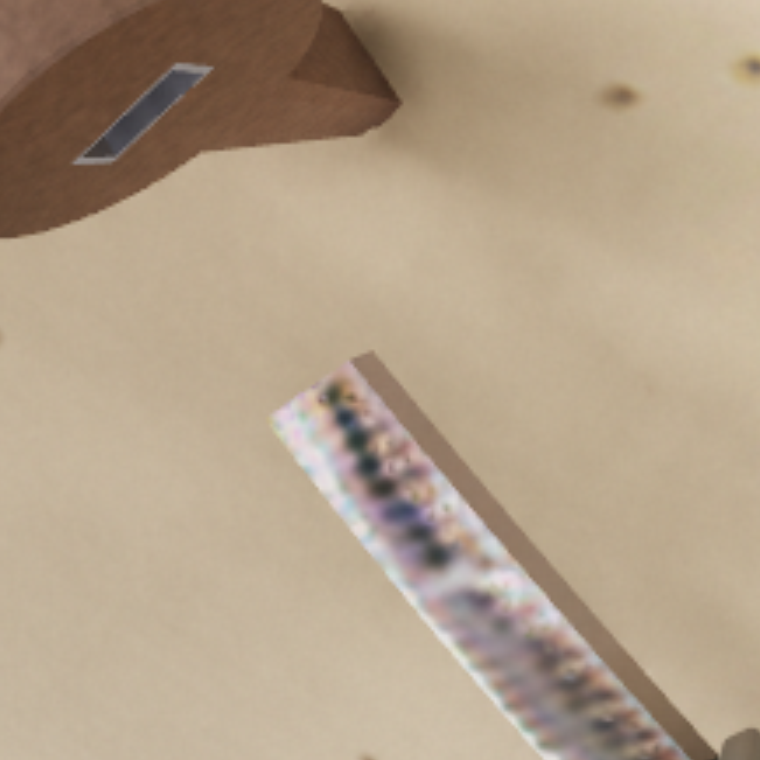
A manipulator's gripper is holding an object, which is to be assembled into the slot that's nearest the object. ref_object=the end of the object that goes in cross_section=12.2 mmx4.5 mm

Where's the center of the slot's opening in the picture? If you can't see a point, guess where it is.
(142,115)
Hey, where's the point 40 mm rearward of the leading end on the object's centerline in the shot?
(572,697)
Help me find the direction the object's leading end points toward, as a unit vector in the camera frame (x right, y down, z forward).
[-0.63, -0.77, 0.09]
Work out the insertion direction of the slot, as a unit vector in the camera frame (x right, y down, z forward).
[-0.56, -0.83, 0.04]
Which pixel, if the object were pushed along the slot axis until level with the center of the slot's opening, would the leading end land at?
(153,126)
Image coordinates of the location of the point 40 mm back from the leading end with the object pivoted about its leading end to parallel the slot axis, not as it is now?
(544,709)
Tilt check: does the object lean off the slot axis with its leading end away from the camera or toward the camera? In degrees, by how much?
away, 4°
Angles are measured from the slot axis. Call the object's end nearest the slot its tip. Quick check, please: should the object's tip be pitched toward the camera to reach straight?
Yes
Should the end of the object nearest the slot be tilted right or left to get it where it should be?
right
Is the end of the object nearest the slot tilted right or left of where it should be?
left
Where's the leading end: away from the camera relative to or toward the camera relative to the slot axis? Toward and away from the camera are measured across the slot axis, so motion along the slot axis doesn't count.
away
